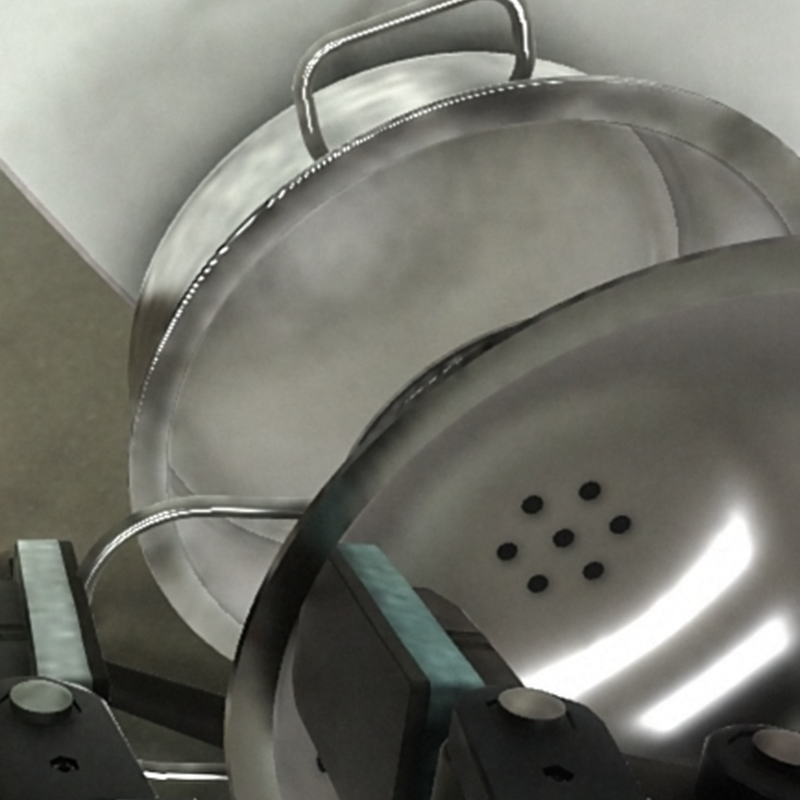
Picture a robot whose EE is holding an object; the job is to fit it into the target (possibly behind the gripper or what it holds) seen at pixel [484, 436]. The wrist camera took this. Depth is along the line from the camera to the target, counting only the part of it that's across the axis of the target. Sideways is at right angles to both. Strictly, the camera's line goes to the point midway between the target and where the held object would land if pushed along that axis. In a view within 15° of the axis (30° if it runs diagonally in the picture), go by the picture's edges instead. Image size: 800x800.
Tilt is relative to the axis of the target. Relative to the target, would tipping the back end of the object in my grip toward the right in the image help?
No
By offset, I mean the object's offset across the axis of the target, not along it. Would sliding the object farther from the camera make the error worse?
Yes
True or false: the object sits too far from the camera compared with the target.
True
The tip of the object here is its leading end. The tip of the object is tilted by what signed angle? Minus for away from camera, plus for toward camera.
-4°
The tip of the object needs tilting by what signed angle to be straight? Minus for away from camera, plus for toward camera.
+4°
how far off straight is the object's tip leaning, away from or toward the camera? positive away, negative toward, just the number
+4°
